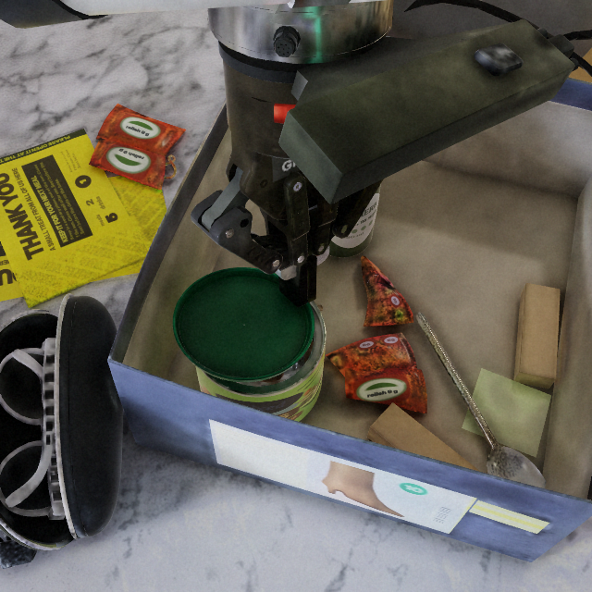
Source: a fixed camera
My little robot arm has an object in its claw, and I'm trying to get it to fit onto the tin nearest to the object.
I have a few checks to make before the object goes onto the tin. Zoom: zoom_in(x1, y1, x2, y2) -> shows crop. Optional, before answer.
zoom_in(80, 210, 350, 480)
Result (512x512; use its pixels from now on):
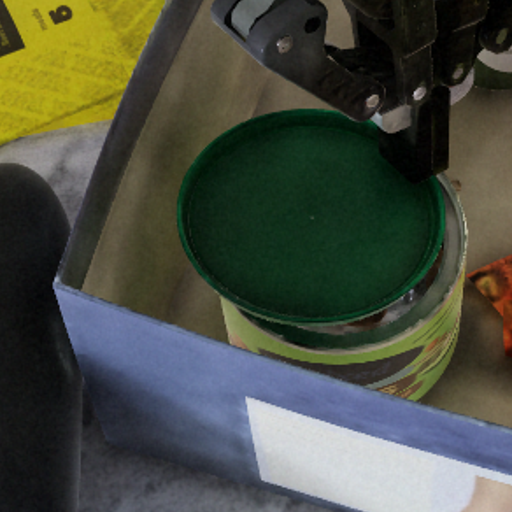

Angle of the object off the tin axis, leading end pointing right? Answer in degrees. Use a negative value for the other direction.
-5

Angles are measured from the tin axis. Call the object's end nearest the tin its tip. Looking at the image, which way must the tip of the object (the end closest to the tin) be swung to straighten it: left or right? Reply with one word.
right

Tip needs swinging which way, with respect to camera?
Away from the camera.

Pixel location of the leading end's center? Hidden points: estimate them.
(311, 219)

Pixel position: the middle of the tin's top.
(339, 233)

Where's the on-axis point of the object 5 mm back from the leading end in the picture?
(312, 210)

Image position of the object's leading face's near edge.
(319, 329)

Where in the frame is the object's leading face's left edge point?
(180, 222)

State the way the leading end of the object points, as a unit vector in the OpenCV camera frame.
[-0.09, 0.63, 0.77]

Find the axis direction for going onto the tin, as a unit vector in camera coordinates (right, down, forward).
[-0.02, 0.53, 0.85]

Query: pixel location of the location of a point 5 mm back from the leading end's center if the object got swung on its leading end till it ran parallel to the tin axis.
(311, 212)

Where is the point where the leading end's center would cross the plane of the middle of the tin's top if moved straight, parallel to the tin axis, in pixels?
(312, 234)
